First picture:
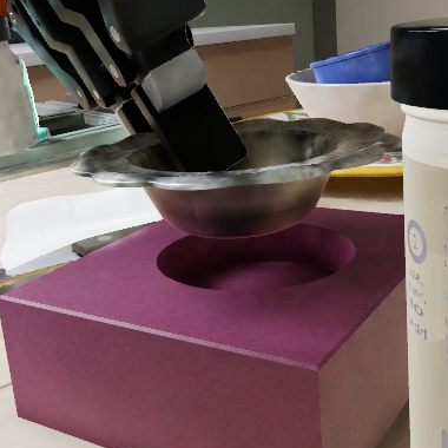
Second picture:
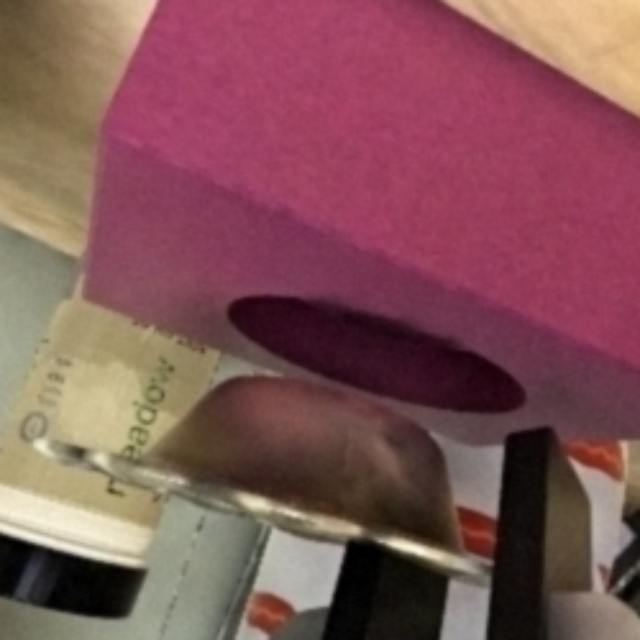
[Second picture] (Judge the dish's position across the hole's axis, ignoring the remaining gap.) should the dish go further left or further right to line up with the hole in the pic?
further right

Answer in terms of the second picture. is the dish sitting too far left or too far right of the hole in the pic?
too far left

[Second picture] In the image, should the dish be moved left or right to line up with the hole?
Right

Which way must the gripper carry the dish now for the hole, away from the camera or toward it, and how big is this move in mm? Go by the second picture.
Away from the camera, 2.7 mm.
